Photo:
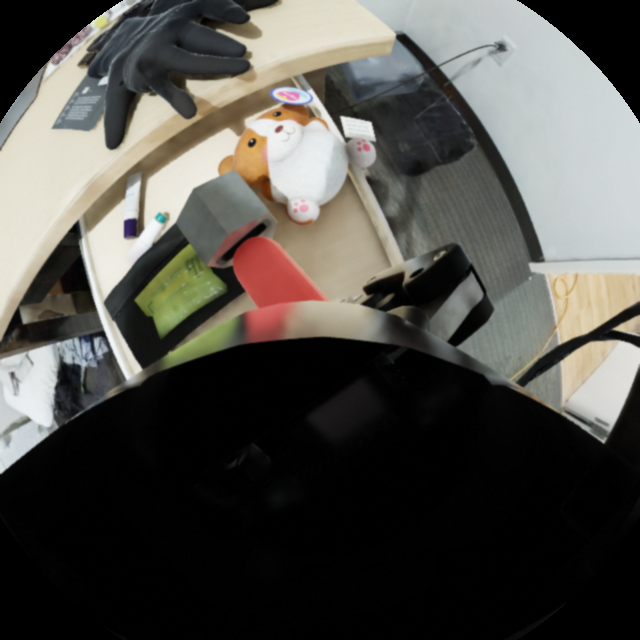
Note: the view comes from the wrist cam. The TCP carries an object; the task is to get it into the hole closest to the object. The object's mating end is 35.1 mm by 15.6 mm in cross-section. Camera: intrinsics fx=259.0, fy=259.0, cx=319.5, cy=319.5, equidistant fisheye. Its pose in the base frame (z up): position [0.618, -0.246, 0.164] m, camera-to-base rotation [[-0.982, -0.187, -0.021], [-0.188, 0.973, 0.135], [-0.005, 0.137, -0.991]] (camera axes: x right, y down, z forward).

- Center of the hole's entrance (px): (243, 242)
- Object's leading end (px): (244, 244)
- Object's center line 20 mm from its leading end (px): (262, 267)
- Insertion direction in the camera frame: [-0.62, -0.78, -0.10]
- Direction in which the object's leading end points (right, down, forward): [-0.62, -0.78, -0.12]
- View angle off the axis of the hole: 72°
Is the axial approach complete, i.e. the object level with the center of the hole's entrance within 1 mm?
Yes
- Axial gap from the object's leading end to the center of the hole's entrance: 1 mm
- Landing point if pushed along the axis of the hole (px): (243, 243)
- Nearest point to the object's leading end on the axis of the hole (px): (244, 243)
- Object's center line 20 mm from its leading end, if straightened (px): (261, 267)
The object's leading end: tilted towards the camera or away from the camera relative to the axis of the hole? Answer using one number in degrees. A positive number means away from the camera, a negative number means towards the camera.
-1
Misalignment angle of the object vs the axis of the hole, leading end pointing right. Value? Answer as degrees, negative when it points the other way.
0
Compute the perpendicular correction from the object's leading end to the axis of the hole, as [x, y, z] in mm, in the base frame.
[-0.5, -0.6, 2.4]
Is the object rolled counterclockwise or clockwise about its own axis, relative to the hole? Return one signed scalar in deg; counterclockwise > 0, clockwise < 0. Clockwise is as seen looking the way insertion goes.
15
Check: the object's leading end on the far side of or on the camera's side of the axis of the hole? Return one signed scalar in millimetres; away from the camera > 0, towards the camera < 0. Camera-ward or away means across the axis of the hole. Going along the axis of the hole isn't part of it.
2
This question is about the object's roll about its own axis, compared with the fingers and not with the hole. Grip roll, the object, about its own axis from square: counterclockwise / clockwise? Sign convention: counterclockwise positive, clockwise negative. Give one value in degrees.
14
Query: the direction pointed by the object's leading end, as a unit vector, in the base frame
[0.76, -0.65, 0.01]
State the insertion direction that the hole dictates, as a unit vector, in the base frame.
[0.75, -0.66, 0.00]
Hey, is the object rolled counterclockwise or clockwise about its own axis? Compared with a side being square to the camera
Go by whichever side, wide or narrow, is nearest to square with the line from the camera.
Counterclockwise
